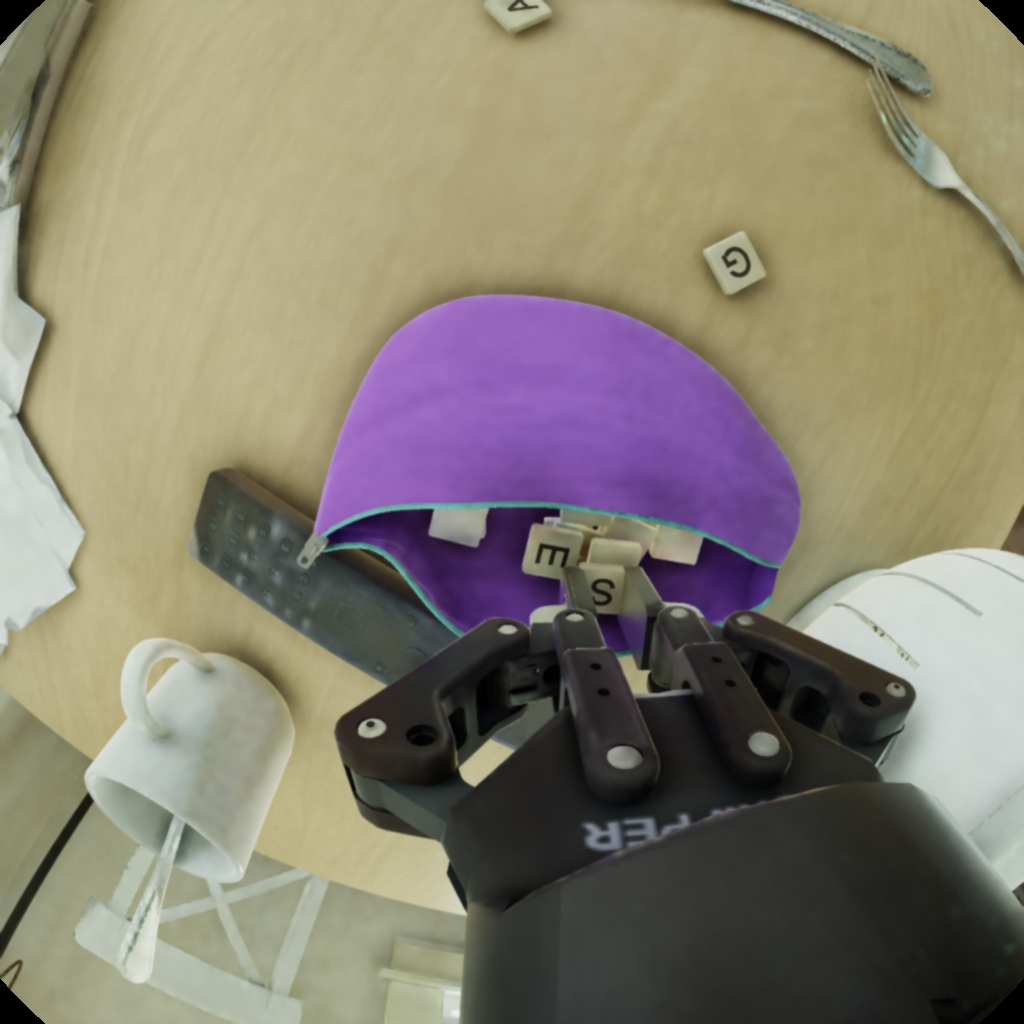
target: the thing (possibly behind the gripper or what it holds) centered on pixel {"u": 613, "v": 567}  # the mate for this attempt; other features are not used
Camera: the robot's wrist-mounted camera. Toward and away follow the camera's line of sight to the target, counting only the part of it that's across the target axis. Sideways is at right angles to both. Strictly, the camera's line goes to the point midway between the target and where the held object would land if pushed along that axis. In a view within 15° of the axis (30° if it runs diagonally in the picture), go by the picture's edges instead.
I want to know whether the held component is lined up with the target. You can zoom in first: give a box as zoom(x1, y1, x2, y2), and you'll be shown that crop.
zoom(530, 500, 670, 640)
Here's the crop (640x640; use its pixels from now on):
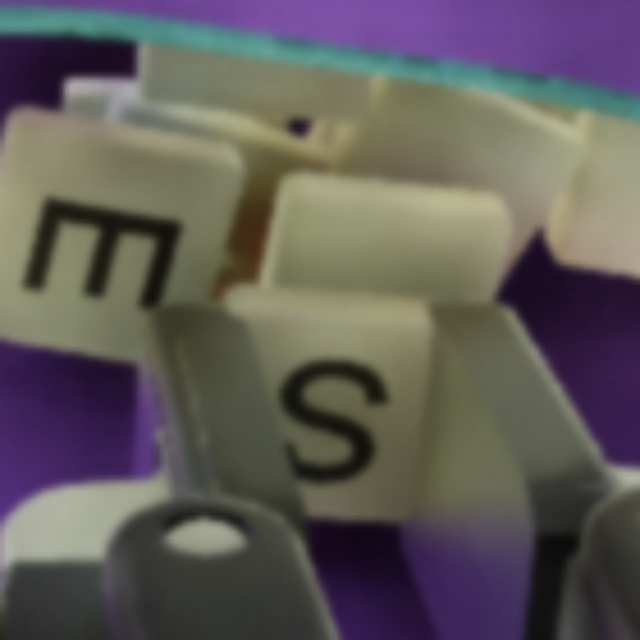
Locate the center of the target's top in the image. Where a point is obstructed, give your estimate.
(381, 310)
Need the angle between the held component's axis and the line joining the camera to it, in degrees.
32.6
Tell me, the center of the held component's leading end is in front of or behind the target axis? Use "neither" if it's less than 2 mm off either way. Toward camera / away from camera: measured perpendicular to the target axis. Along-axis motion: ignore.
Behind
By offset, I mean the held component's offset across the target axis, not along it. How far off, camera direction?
4 mm too far from the camera.
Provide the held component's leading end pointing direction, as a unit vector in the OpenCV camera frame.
[0.01, -0.38, 0.92]
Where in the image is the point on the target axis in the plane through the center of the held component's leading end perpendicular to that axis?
(386, 324)
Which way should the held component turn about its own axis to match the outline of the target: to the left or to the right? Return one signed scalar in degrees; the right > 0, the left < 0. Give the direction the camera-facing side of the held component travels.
+1.2
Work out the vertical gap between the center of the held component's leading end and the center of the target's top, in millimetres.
2
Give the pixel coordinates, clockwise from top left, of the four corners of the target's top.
(289, 192), (519, 216), (466, 420), (244, 401)
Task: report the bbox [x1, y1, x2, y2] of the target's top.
[244, 192, 519, 420]
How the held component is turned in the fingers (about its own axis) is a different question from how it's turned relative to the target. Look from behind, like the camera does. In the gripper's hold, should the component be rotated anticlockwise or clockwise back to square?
It should be rotated anticlockwise by 5.1 degrees.
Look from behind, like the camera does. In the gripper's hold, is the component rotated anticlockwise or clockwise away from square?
It's rotated clockwise by 5.1 degrees.
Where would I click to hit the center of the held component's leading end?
(320, 392)
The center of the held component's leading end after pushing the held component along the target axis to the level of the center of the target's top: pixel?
(315, 377)
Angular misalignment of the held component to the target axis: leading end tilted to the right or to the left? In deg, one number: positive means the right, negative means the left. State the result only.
+0.3
